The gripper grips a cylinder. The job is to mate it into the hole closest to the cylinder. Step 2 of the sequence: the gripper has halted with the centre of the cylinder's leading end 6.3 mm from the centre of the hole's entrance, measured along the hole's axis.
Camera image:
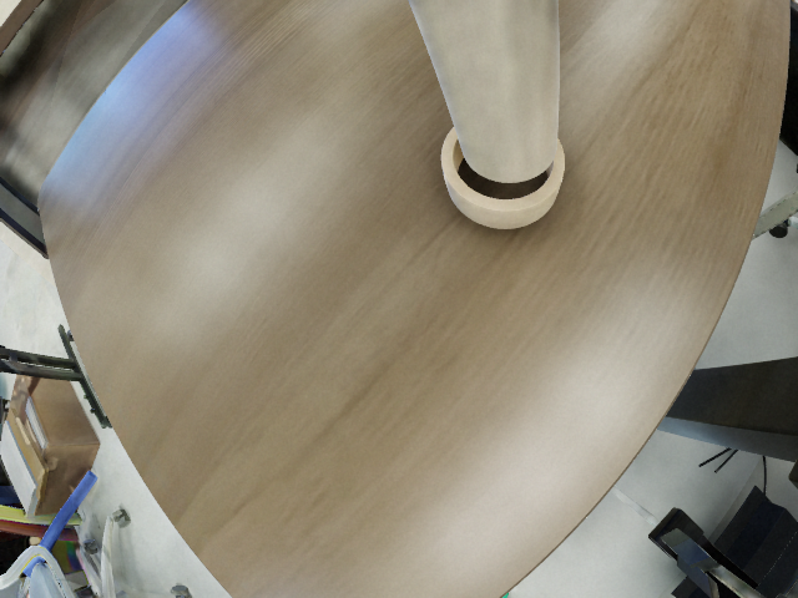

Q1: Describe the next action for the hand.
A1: Tilt the cylinder's top 5° right, pivoting on its bottom. Move the cylinder 1.8 mm left. Then push it straight in.
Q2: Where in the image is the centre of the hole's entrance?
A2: x=503, y=154
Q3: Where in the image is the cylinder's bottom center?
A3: x=509, y=144
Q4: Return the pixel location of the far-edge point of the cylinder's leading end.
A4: x=509, y=109
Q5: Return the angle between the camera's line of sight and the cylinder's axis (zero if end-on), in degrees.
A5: 38°
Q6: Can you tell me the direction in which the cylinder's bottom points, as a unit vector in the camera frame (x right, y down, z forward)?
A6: [0.31, 0.24, 0.92]
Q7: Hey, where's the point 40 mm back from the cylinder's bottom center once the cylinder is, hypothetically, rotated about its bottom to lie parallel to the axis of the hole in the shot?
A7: x=510, y=43
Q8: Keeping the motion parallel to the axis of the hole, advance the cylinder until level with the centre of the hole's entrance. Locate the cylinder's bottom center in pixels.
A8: x=508, y=155
